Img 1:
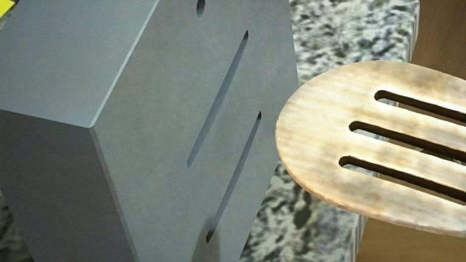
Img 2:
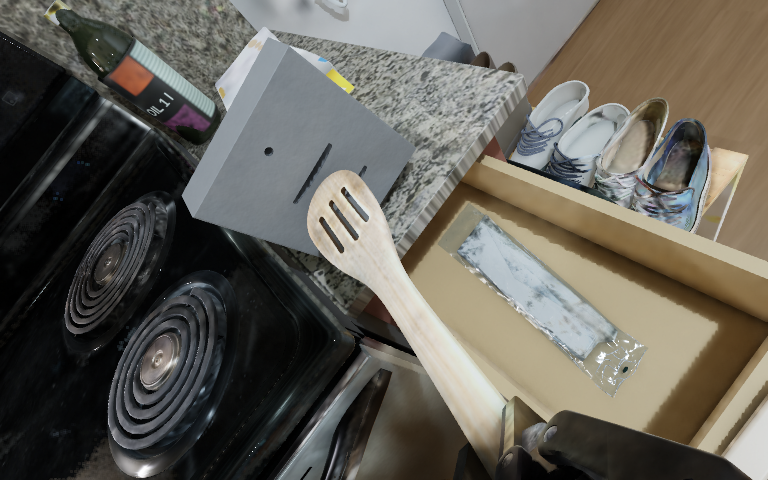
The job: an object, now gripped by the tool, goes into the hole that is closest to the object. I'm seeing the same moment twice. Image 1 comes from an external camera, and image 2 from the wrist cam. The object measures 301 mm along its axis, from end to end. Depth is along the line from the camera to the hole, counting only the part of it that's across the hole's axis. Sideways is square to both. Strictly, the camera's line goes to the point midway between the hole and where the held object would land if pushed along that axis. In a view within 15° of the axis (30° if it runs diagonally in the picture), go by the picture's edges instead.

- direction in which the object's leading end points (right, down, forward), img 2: [-0.45, -0.59, 0.67]
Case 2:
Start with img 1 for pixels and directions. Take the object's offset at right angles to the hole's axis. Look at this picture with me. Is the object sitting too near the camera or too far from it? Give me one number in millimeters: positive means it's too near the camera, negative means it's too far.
+5.0 mm
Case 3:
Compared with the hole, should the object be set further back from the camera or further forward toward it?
Further back
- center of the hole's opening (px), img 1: (219, 99)
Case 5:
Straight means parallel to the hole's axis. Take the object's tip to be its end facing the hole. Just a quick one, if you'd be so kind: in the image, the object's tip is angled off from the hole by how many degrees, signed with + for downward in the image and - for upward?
-4°
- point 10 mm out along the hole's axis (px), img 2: (319, 179)
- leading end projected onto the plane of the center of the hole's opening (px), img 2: (307, 175)
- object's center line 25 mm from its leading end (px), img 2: (332, 203)
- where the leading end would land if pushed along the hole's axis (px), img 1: (215, 95)
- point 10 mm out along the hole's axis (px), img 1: (248, 105)
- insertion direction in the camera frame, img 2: [-0.56, -0.50, 0.66]
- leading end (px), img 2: (320, 186)
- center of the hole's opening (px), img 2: (313, 174)
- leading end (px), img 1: (283, 109)
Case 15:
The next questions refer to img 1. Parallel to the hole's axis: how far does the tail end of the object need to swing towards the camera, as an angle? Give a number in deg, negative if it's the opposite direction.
-7
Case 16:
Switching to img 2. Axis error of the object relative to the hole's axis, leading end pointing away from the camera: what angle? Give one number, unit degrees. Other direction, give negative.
1
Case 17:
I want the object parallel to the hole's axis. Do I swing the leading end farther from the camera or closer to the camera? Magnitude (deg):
1 degree closer
